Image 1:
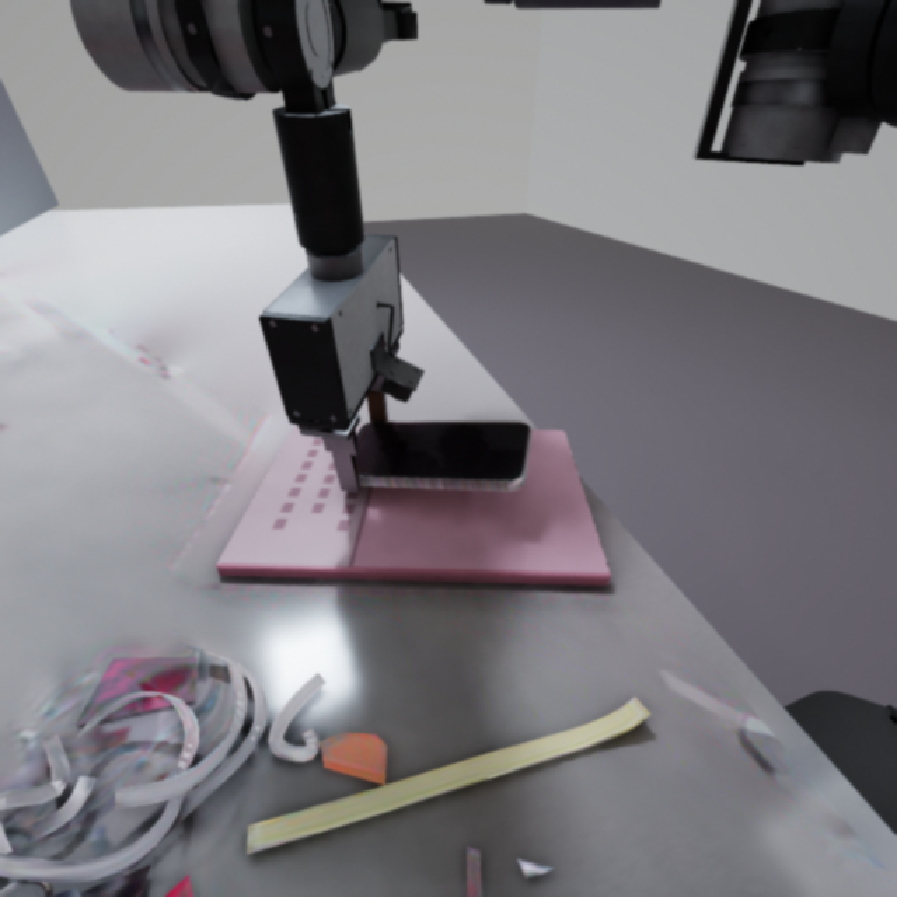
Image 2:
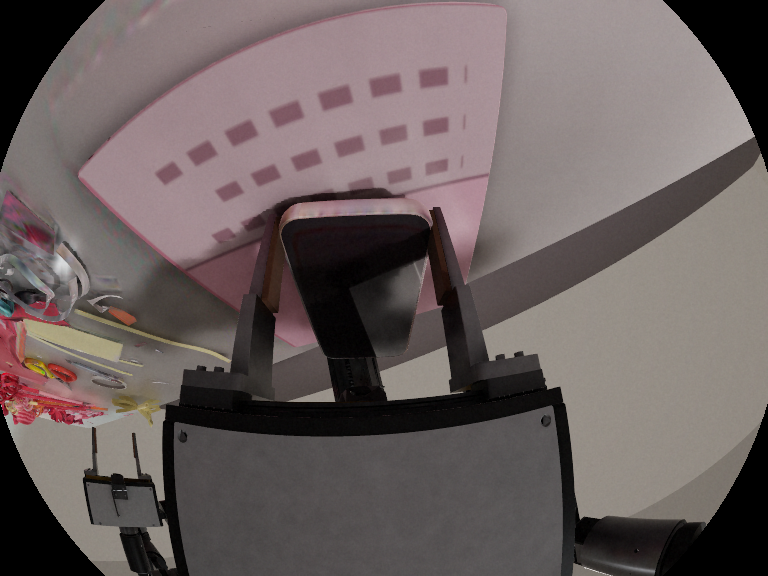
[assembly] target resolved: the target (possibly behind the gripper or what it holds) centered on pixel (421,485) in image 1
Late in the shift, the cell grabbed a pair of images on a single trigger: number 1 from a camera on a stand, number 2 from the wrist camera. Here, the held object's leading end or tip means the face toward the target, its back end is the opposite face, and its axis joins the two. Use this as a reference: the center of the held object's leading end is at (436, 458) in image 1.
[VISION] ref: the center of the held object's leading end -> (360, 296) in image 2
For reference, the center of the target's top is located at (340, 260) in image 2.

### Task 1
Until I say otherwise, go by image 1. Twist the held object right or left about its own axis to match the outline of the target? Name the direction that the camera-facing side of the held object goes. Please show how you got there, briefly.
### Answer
Across its leading end, its midline runs from (353, 457) to (528, 460)
Matched to the target, that would run from (348, 468) to (528, 448)
So it's rolled about 11° left
Final answer: right
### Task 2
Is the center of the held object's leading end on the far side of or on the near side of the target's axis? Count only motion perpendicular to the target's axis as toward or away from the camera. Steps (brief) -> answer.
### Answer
Image 1: leading end at (436, 458), target at (421, 485)
Image 2: leading end at (360, 296), target at (340, 260)
Let g be the gap along the axis, d the offset away from image 1's camera, and s the offset to the right in image 1
s ≈ 13.6 mm
In image 1 it looks 23.0 mm out along the axis: 0.8 g + 0.6 d - 0.01 s = 23.0
In image 2 it looks 8.7 mm across the axis (right is positive): 0.97 d + 0.24 s = 8.7
Solving: g = 24.7 mm, d = 5.6 mm
Final answer: far side
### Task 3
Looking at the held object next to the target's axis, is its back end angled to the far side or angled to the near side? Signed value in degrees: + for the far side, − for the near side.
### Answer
-8
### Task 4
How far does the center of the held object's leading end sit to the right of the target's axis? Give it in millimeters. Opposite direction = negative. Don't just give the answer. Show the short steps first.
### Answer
Leading end at (436, 458), target at (421, 485)
Gap along the axis ≈ 24.8 mm
Pushed straight on, it lands at (436, 481)
Its miss has a component of 15.1 px right
Scale that way ≈ 1.11 px/mm
Offset = 15.1 / 1.11 = 13.6 mm
Final answer: 13.6
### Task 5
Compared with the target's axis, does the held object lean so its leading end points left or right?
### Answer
right
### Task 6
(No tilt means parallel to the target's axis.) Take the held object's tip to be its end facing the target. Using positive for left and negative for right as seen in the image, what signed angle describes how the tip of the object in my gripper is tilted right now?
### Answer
-10°
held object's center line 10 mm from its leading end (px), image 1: (434, 450)
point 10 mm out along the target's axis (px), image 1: (421, 476)
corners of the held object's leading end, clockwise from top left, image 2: (278, 203), (431, 196), (404, 343), (325, 347)
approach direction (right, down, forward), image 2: [-0.24, -0.85, 0.47]
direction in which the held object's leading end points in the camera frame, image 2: [-0.07, -0.80, 0.60]
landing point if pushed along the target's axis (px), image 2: (354, 267)
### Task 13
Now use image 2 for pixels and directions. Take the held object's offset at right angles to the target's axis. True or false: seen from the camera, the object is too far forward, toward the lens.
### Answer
False
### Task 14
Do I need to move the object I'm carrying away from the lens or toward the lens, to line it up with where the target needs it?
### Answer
I need to move it toward the lens.
